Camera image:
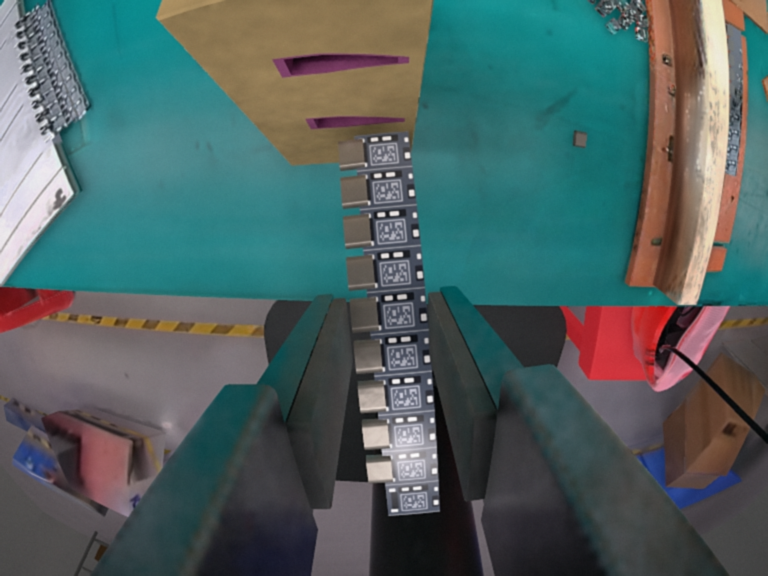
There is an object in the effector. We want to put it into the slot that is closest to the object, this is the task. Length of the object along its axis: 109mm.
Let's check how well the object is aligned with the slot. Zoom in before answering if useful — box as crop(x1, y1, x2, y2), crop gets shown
crop(210, 100, 580, 470)
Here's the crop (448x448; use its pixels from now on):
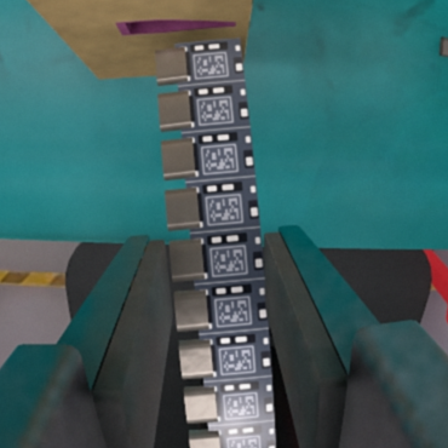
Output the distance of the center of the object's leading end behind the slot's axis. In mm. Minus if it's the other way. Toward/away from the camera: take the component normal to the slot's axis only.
-1
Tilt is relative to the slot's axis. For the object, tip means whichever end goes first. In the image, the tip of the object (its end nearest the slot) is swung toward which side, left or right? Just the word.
left
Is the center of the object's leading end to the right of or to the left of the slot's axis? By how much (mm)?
right, 5 mm
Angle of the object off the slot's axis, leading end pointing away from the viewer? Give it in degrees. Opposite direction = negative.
3
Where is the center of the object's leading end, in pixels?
(197, 42)
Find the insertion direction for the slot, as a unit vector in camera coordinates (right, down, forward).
[-0.01, -1.00, -0.03]
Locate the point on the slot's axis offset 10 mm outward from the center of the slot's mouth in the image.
(176, 64)
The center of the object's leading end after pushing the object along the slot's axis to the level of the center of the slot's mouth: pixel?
(197, 24)
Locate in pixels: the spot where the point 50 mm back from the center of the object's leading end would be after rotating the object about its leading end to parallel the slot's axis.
(199, 261)
